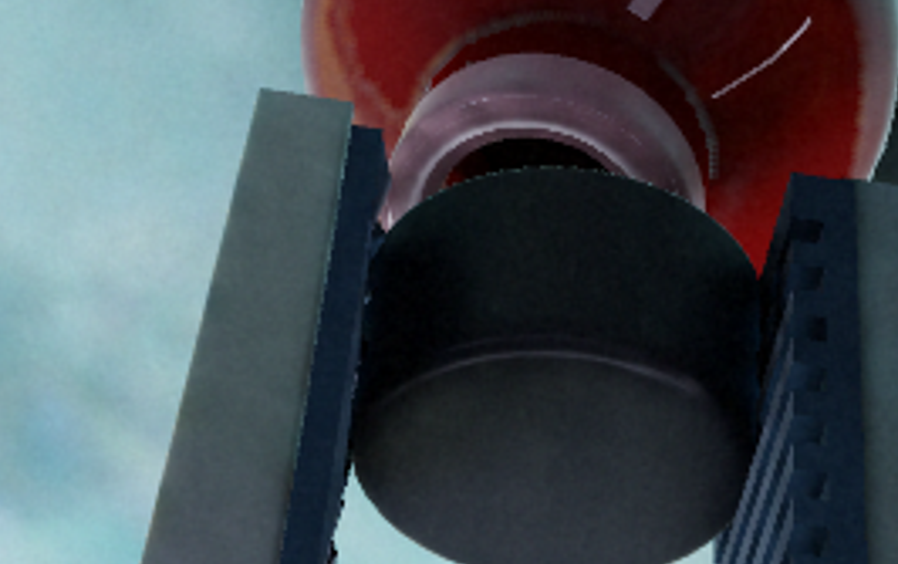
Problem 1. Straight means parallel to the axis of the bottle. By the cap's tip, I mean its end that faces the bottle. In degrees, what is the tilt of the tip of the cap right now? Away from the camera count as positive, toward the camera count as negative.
-14°
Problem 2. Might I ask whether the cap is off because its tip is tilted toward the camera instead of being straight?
Yes
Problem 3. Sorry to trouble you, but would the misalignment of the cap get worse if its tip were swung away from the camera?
No
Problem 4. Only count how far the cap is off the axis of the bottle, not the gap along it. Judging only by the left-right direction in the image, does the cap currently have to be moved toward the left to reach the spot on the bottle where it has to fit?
Yes
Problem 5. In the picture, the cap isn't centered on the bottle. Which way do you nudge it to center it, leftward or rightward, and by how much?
Leftward, 3.1 mm
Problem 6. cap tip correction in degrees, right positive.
10
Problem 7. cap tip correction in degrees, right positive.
10
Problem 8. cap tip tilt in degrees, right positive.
-10
